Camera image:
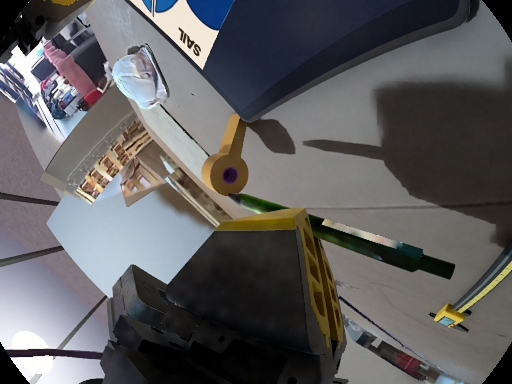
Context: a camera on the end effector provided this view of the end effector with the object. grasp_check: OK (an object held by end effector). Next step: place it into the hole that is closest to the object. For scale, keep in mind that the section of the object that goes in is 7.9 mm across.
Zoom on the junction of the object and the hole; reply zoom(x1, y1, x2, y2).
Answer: zoom(190, 140, 290, 240)
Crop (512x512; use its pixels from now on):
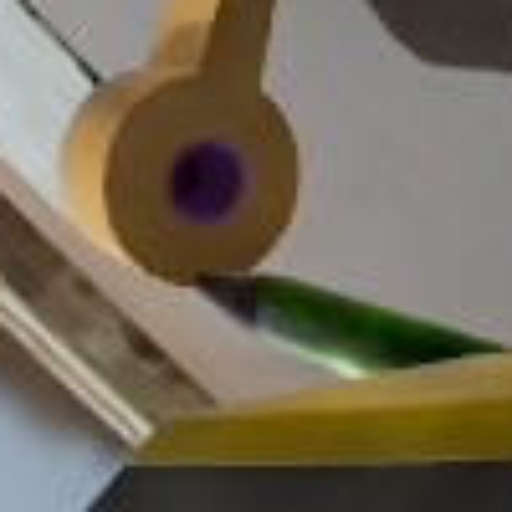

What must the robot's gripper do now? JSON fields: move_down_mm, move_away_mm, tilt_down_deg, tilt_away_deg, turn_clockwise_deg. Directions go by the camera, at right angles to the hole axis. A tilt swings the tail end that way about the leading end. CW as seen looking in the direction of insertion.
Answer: {"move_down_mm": -14.7, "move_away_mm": -0.2, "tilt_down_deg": 3, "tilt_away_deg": -5, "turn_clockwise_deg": 0}
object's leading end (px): (198, 280)
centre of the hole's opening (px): (206, 181)
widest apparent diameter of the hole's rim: 75 px
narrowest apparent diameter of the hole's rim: 66 px
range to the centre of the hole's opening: 16.8 cm
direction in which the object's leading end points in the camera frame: [-0.61, -0.17, 0.77]
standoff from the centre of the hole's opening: 0.0099 m
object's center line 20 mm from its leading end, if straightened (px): (259, 311)
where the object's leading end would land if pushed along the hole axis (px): (172, 267)
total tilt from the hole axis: 6 degrees
